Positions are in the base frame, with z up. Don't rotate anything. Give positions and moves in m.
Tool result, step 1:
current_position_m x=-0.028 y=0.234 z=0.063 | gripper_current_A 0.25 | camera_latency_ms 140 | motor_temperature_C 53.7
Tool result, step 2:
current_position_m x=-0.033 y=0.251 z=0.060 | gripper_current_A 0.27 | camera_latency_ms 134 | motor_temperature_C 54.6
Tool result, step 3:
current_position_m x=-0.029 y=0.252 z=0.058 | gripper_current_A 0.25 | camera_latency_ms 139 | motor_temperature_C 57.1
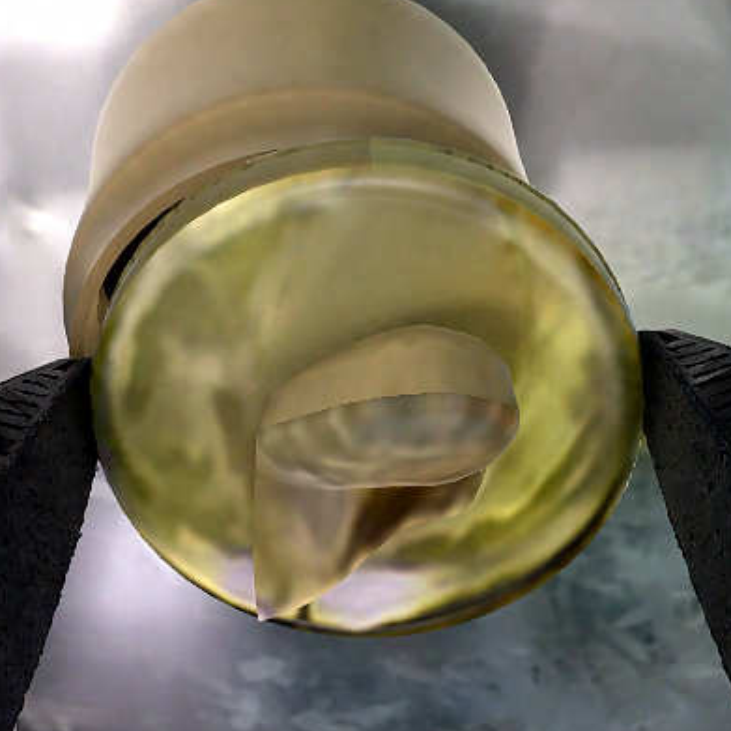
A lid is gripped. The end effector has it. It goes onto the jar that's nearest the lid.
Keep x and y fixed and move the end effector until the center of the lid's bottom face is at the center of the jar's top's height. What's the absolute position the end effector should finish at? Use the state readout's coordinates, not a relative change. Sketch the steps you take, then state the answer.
Now at x=-0.029 y=0.252 z=0.058
Move by x=0.000 y=0.000 z=-0.004
x: -0.029 + 0.000 = -0.029
y: 0.252 + 0.000 = 0.252
z: 0.058 - 0.004 = 0.054
Final answer: x=-0.029 y=0.252 z=0.054
